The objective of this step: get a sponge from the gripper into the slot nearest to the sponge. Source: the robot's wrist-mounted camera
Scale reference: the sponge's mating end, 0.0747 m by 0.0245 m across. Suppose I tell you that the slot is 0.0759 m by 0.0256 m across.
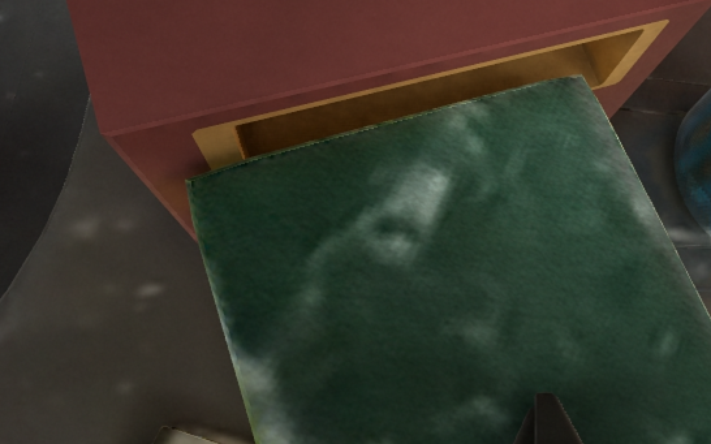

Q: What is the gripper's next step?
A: Tilt the sponge's back end 4 degrees to the far side, pivoting on its leading end. Move the sponge 12.0 mm right and 6.3 mm to the near side. Then slide it straight in.

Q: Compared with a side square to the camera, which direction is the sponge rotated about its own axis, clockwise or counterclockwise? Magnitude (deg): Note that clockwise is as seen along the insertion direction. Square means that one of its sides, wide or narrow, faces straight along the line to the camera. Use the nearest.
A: 12 degrees clockwise

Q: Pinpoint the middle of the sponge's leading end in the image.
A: [402, 141]

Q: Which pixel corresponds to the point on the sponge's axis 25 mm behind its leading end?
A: [448, 257]

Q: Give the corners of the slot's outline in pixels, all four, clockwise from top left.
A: [229, 126], [647, 27], [602, 85], [251, 180]

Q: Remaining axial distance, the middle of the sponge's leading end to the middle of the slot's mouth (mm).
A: 1.8 mm

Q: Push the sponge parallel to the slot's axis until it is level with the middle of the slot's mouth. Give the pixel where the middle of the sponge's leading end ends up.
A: [399, 133]
